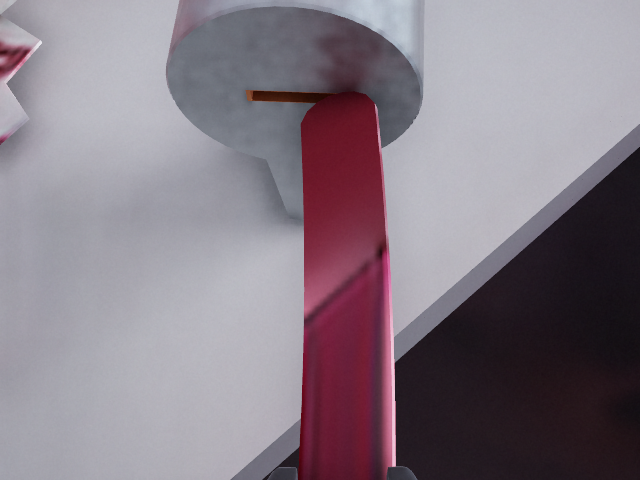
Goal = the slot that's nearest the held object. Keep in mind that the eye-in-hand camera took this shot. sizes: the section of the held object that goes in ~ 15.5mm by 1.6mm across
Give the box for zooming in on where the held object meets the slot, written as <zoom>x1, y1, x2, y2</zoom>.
<zoom>120, 0, 510, 390</zoom>
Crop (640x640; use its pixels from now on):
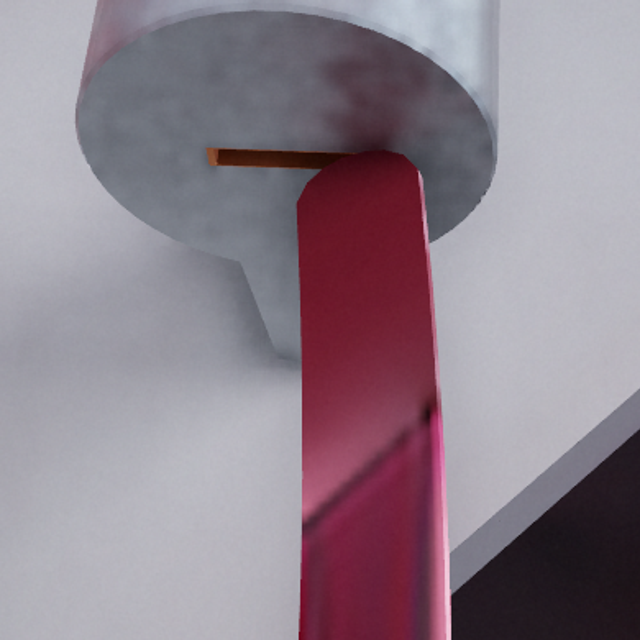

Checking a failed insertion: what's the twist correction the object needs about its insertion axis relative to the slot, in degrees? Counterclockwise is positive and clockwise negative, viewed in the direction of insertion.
-19°

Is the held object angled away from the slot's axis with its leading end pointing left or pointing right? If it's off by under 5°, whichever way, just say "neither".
neither

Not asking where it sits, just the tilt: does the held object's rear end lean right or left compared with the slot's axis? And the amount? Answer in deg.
3° right

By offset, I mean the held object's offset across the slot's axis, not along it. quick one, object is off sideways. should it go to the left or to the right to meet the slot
to the left

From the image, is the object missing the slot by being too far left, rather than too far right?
No

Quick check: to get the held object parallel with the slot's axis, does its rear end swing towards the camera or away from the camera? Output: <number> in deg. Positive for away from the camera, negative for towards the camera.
1

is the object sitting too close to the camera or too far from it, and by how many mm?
too close to the camera, 2.4 mm

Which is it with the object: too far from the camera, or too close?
Too close to the camera, 2.4 mm.
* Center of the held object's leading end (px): (361, 156)
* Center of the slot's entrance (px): (285, 159)
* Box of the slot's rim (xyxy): [213, 148, 357, 170]
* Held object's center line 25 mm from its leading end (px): (361, 342)
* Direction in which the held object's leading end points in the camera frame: [0.01, -0.90, 0.44]

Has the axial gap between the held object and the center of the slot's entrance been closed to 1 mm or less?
Yes
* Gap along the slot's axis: 0.3 mm
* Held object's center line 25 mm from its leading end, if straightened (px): (347, 342)
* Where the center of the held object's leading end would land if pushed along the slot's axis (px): (361, 154)
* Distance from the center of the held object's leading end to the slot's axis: 9.2 mm
